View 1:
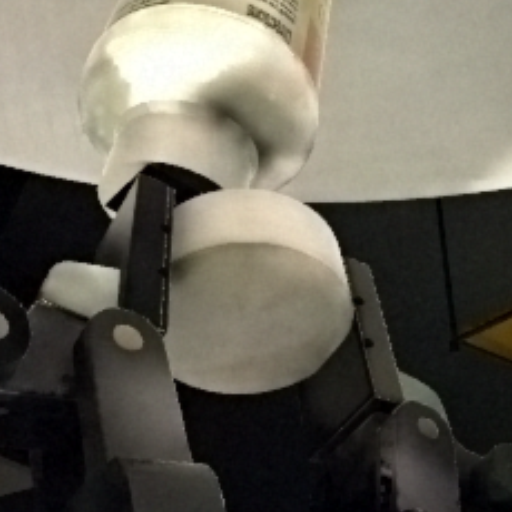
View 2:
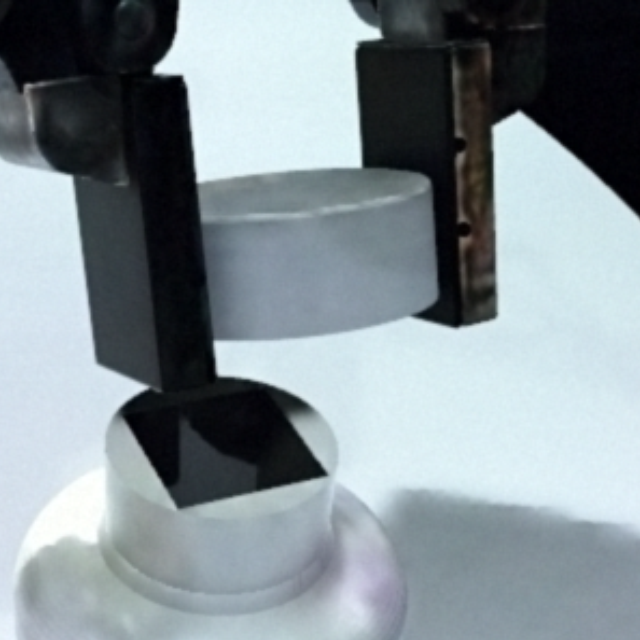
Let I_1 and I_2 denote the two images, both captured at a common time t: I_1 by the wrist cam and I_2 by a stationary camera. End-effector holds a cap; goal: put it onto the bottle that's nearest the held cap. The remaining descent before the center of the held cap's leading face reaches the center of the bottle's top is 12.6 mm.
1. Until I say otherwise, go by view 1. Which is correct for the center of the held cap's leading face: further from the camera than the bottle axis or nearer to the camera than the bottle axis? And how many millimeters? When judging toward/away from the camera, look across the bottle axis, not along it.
nearer, 3.7 mm

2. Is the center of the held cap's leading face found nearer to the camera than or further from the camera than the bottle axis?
nearer

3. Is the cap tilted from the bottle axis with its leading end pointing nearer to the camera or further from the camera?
further

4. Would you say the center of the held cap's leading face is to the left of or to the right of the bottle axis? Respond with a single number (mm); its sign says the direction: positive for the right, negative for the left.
16.8

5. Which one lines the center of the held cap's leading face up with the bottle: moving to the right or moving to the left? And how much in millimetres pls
left, 16.8 mm

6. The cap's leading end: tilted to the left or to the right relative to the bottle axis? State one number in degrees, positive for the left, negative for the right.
8
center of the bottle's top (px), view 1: (168, 208)
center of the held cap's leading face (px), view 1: (240, 271)
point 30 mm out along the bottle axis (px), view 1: (132, 337)
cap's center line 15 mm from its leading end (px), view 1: (244, 325)
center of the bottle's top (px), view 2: (222, 443)
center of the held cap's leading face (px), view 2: (293, 305)
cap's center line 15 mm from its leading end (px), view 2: (282, 192)
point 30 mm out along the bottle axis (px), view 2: (236, 244)
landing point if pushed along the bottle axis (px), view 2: (285, 381)
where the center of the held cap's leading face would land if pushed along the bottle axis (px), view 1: (250, 218)

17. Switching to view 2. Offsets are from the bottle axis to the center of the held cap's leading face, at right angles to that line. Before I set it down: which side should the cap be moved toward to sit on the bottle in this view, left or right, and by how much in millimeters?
Left, 7.8 millimeters

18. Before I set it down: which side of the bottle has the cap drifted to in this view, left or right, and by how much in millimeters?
Right, 7.8 millimeters

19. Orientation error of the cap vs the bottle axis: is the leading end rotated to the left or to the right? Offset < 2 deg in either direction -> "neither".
right

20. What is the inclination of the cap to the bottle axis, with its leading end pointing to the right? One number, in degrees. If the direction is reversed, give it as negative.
11

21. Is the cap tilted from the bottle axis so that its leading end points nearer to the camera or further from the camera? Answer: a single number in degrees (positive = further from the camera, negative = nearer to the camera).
-20
